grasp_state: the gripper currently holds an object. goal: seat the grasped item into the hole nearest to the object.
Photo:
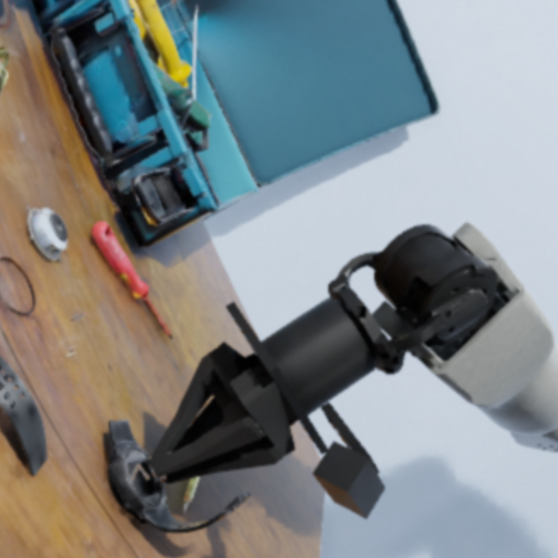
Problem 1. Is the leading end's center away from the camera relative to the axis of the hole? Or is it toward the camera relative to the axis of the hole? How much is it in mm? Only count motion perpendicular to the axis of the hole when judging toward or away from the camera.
Hard to tell from this view: probably between 4.0 mm toward and 6.0 mm away. A closer look or another angle would help.
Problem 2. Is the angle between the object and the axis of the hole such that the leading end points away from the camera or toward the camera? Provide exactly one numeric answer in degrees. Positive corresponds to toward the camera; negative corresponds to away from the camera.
8
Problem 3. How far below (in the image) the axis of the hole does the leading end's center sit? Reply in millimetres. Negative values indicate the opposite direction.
-0.8
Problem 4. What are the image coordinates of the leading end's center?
[155, 470]
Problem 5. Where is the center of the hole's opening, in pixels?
[144, 477]
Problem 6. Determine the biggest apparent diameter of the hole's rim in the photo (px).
56 px
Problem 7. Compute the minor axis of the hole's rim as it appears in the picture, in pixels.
25 px
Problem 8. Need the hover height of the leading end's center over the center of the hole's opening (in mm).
7.5 mm
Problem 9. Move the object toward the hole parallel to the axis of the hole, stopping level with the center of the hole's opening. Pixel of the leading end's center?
[146, 475]
